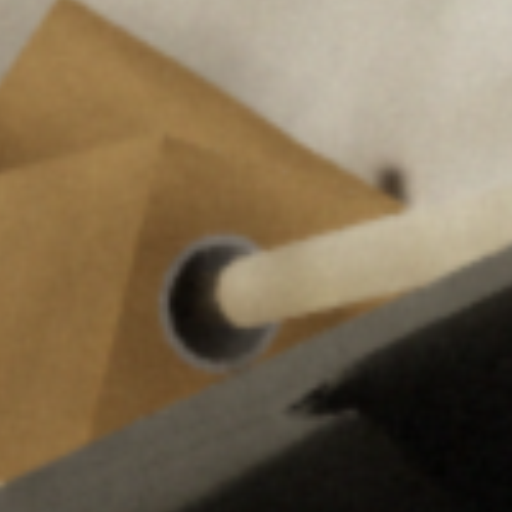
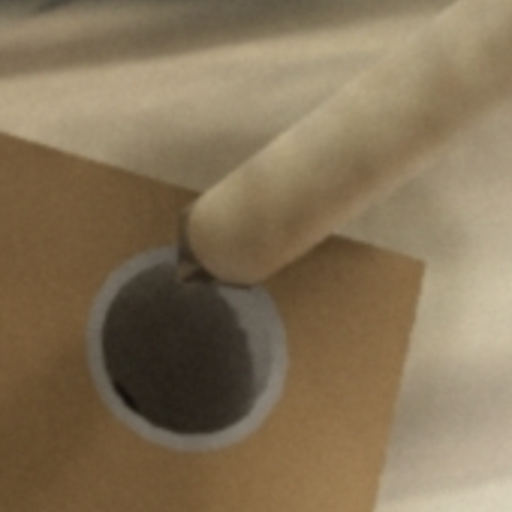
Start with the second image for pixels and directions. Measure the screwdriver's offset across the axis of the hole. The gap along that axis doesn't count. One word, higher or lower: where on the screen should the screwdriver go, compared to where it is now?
lower
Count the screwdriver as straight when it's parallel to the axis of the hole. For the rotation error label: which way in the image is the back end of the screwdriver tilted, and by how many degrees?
Right, 3°
